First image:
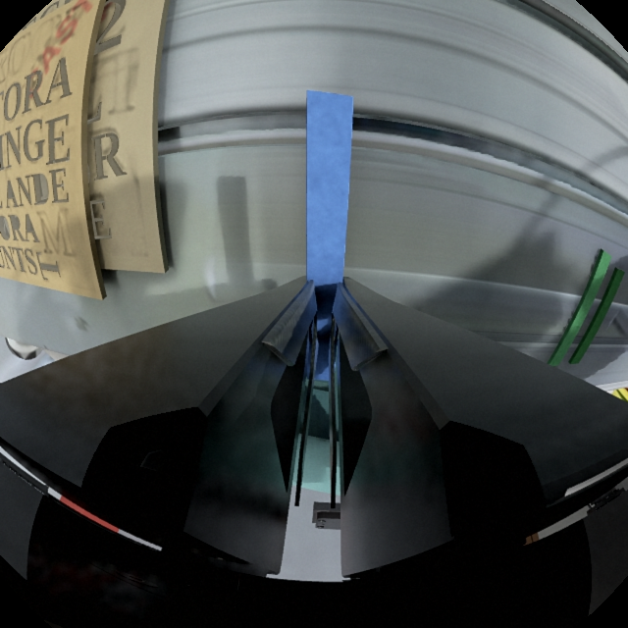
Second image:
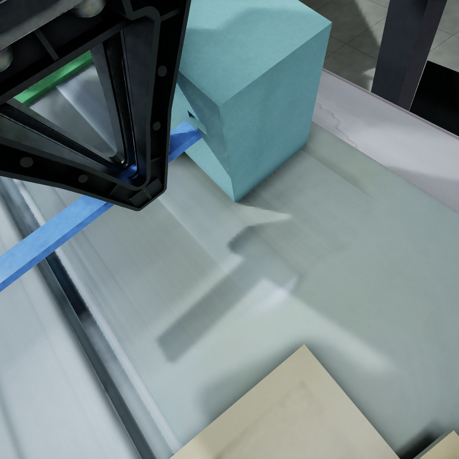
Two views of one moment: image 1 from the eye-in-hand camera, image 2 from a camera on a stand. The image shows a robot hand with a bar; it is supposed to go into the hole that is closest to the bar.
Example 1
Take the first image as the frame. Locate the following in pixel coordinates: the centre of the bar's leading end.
(320, 377)
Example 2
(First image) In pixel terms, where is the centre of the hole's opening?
(318, 385)
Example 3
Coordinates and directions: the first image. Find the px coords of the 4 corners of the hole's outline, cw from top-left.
(305, 379), (334, 384), (332, 392), (303, 386)
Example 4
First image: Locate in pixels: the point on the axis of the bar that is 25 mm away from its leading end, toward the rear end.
(323, 320)
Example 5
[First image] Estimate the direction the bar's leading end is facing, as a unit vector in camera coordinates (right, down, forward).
[-0.02, 0.82, 0.57]
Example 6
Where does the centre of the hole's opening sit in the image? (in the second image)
(197, 121)
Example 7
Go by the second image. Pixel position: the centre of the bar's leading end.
(193, 128)
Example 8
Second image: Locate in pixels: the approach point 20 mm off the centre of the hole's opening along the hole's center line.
(153, 154)
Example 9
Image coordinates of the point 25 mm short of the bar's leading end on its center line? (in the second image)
(139, 169)
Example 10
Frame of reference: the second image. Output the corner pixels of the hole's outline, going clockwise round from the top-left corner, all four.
(187, 109), (205, 126), (206, 133), (189, 116)
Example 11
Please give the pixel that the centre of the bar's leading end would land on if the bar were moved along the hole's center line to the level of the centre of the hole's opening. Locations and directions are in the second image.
(198, 125)
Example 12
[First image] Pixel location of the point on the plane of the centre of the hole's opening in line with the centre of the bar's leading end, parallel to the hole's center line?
(320, 381)
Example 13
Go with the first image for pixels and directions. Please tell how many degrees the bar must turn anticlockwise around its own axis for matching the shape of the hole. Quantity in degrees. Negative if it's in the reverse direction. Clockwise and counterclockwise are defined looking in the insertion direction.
-11
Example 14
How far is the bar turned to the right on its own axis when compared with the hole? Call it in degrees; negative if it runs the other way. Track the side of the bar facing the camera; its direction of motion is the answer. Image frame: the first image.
11
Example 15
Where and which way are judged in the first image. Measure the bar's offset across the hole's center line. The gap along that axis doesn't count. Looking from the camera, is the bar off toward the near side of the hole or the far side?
Far side
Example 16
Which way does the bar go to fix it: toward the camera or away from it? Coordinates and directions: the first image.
Toward the camera, 2 mm.
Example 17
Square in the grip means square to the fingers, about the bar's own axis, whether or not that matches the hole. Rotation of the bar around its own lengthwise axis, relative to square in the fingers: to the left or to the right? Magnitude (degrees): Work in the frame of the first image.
0 deg
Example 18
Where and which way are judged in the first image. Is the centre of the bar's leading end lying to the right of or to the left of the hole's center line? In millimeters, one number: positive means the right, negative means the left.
0
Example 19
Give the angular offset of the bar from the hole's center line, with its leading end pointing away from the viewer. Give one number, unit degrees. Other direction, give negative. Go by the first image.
1
